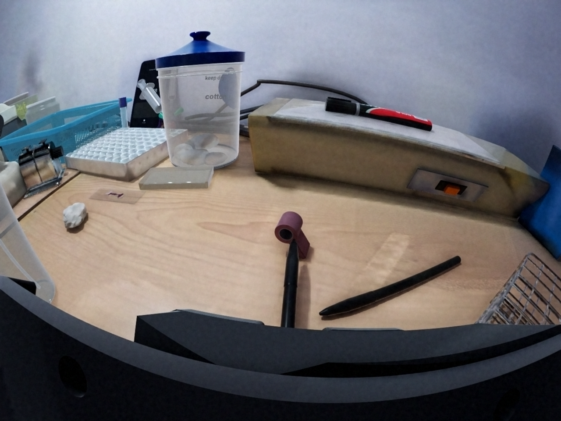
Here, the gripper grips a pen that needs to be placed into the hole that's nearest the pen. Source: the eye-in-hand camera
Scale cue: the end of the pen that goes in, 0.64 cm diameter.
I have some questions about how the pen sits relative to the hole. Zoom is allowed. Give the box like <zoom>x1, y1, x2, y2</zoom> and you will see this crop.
<zoom>240, 200, 340, 300</zoom>
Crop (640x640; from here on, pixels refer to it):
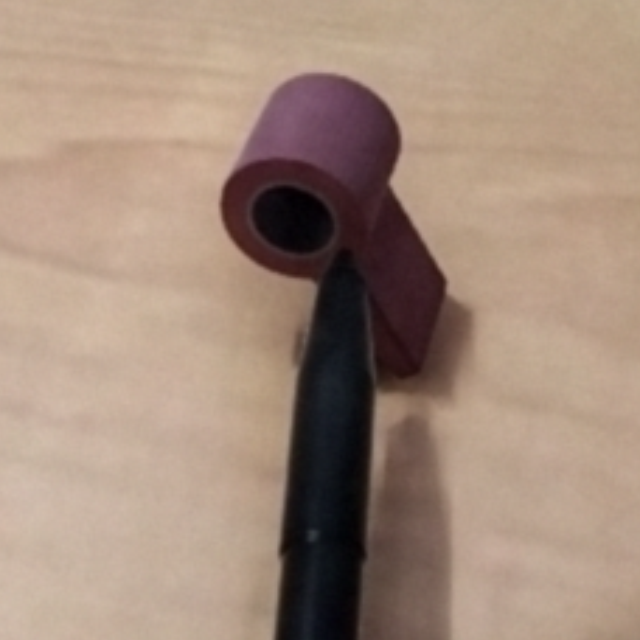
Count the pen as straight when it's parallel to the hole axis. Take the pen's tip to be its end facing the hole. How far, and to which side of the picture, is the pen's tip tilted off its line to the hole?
12° to the left
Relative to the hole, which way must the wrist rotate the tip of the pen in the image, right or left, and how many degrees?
Right, 12 degrees
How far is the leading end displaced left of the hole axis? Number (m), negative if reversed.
-0.0067
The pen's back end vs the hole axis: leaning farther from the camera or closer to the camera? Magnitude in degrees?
0°
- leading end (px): [344, 252]
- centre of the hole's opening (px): [292, 220]
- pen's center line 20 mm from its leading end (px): [336, 389]
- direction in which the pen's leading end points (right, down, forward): [0.08, -0.60, 0.79]
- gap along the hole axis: 0.0021 m
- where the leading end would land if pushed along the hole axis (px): [348, 241]
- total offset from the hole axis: 0.0067 m
